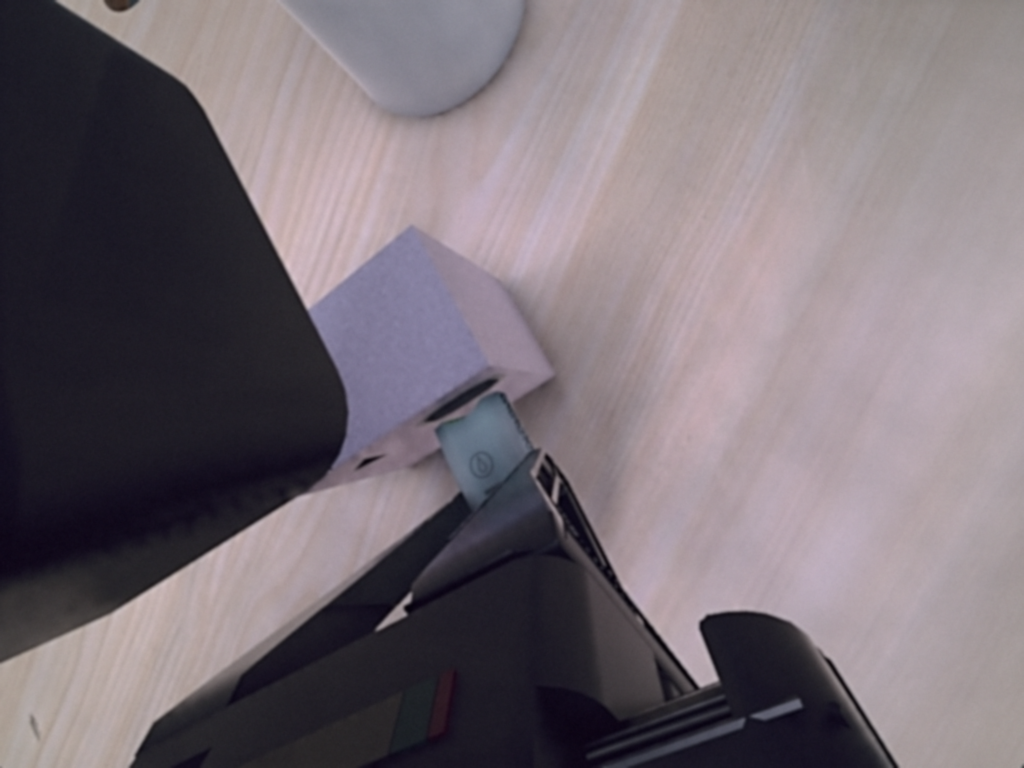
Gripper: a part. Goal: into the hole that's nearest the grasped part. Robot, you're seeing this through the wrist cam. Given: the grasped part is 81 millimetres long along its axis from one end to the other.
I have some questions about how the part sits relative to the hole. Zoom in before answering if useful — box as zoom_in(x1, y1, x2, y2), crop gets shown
zoom_in(390, 340, 560, 510)
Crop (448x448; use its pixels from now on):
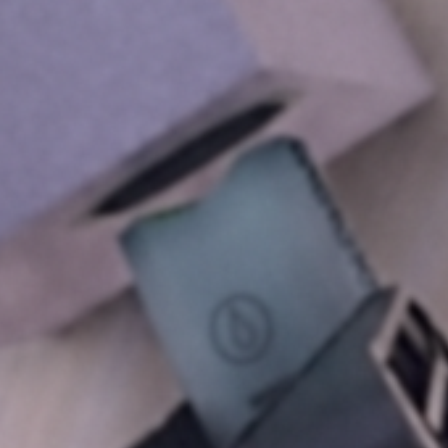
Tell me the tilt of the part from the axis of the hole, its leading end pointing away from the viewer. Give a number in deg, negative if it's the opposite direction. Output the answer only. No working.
5
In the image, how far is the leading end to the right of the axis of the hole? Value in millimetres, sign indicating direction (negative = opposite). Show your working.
Leading end at (210, 189), hole at (187, 161)
Gap along the axis ≈ 3.8 mm
Pushed straight in, it lands at (195, 160)
Its miss has a component of 6.9 px to the right
Scale that way ≈ 8.74 px/mm
Offset = 6.9 / 8.74 = 0.8 mm
Answer: 0.8
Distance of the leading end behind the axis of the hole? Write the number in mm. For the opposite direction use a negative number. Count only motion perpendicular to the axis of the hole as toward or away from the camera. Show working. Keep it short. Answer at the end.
Leading end at (210, 189), hole at (187, 161)
Gap along the axis ≈ 3.8 mm
Pushed straight in, it lands at (195, 160)
Its miss has a component of 2.9 px away from the viewer
Scale that way ≈ 1.86 px/mm
Offset = 2.9 / 1.86 = 1.6 mm
Answer: 1.6
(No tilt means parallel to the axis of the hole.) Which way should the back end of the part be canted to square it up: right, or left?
It should be canted right.
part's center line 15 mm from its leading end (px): (266, 305)
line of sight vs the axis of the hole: 78 deg
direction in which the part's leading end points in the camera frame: [-0.44, -0.85, 0.28]
